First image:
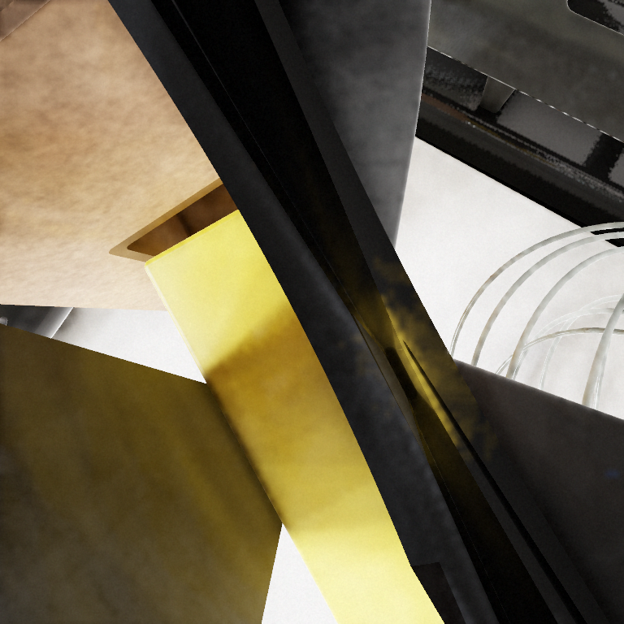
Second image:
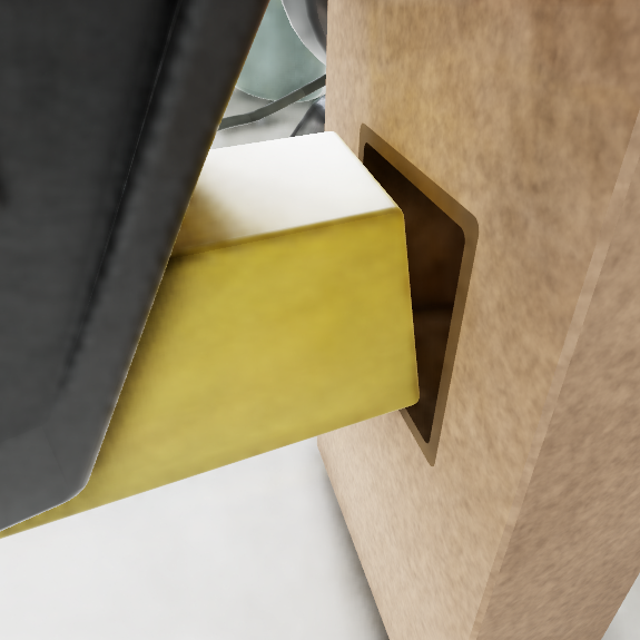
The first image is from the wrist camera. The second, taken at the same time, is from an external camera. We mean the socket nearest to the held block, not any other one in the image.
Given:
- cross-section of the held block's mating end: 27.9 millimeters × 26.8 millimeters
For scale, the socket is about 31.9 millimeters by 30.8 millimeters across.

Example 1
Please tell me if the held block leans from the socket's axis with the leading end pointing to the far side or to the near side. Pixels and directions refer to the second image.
near side

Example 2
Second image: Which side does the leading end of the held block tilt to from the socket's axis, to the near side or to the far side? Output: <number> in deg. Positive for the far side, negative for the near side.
-8

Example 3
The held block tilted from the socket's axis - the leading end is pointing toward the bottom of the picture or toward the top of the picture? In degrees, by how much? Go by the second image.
8° up

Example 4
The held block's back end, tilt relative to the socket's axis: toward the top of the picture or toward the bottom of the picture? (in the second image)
down

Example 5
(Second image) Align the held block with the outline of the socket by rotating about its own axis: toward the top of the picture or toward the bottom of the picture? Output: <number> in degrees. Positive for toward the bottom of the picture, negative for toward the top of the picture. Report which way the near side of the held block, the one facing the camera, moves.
0

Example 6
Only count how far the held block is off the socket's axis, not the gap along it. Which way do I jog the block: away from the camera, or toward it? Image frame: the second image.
away

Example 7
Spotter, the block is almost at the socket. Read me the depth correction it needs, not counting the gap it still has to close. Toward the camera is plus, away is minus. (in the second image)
-2.9 mm

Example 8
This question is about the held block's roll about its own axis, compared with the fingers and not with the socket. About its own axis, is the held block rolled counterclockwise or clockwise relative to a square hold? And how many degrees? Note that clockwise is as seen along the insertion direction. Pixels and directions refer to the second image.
0°
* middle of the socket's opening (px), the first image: x=234, y=221
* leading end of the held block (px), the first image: x=235, y=227
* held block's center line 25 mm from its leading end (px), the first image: x=295, y=343
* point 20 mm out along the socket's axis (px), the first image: x=279, y=308
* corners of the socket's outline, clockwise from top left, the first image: x=123, y=248, x=278, y=147, x=317, y=201, x=206, y=269
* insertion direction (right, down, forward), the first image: [-0.46, -0.88, 0.12]
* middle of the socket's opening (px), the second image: x=395, y=287
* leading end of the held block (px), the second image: x=378, y=262
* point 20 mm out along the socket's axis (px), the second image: x=241, y=303
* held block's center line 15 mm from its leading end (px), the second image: x=260, y=290
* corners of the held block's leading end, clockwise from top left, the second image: x=337, y=127, x=406, y=208, x=422, y=405, x=362, y=293
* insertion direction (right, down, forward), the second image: [0.89, -0.13, 0.45]
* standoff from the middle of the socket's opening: 3.0 mm
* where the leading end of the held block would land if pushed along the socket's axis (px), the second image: x=400, y=260
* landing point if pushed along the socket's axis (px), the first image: x=228, y=214
